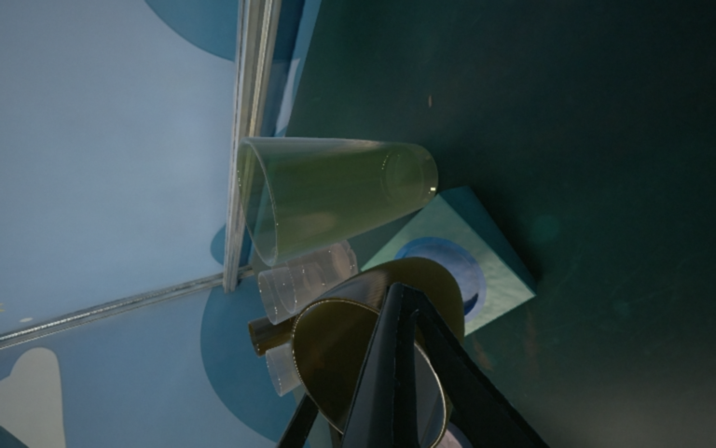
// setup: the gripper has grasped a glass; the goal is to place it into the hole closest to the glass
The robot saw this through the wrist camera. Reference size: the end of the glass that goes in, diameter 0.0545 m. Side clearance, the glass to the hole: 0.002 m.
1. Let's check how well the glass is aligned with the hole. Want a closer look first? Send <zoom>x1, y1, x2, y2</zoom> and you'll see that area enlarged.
<zoom>280, 150, 550, 420</zoom>
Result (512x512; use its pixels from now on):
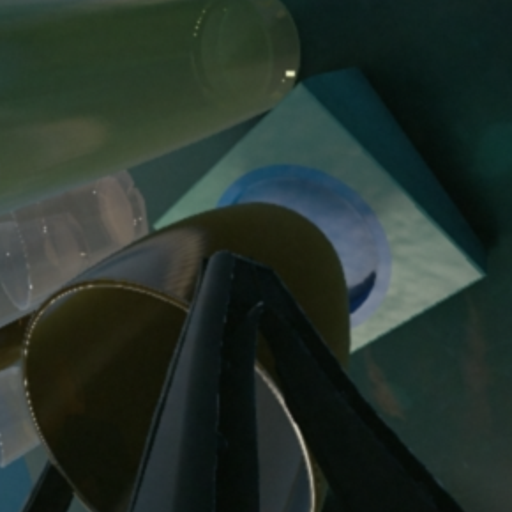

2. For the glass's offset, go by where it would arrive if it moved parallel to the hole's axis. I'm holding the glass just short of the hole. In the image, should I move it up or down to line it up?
down

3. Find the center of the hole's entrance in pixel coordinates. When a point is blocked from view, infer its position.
[293, 252]

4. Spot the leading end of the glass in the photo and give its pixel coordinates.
[270, 269]

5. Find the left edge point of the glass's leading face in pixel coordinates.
[204, 252]

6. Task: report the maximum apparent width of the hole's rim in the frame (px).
166 px

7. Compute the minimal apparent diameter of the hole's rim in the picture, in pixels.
137 px

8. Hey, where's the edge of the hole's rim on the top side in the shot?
[299, 177]

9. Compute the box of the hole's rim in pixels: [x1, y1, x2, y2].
[221, 176, 377, 325]

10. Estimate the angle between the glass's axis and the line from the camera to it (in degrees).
33 degrees

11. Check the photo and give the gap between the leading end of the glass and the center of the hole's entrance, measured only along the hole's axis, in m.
0.0270 m

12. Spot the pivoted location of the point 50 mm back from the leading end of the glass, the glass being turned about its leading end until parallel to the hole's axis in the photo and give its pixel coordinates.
[206, 351]

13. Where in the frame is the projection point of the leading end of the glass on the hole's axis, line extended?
[269, 284]
